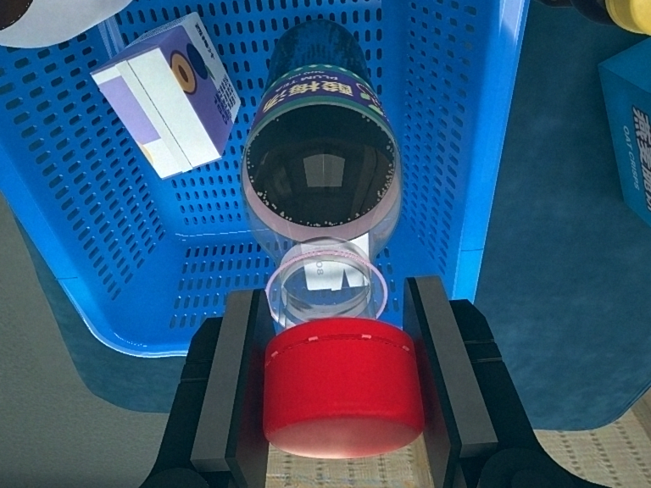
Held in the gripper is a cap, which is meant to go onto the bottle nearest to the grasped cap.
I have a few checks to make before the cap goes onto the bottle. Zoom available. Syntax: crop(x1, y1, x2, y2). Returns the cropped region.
crop(170, 110, 520, 460)
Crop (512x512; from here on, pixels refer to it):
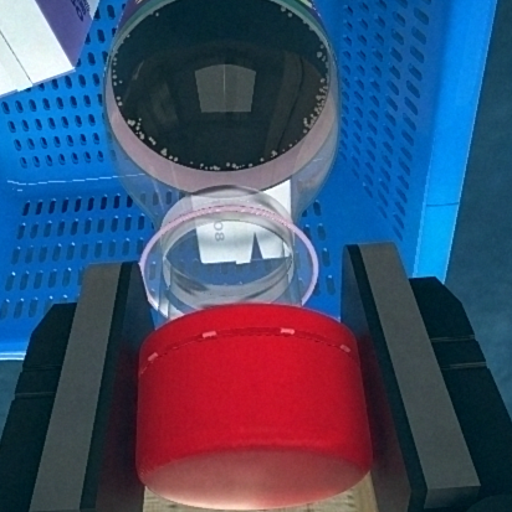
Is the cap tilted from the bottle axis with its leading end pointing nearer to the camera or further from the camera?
nearer
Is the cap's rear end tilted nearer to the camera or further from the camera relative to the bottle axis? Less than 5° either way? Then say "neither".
further
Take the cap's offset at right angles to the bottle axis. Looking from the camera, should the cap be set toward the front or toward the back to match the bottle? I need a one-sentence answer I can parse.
It should be set toward the back.
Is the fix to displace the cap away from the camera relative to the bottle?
Yes
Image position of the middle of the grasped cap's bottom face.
(248, 356)
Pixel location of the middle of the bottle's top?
(231, 348)
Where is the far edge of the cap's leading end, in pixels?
(249, 397)
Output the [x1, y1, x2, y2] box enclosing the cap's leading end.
[140, 302, 356, 397]
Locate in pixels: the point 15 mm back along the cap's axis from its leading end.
(254, 466)
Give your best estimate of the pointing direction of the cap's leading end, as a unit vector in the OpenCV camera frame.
[-0.03, -0.78, 0.63]
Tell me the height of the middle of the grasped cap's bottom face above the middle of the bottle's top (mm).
9.8 mm
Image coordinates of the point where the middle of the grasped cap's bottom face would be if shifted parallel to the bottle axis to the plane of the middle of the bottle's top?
(244, 304)
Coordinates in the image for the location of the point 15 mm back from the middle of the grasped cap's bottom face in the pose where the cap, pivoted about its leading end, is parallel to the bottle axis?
(254, 455)
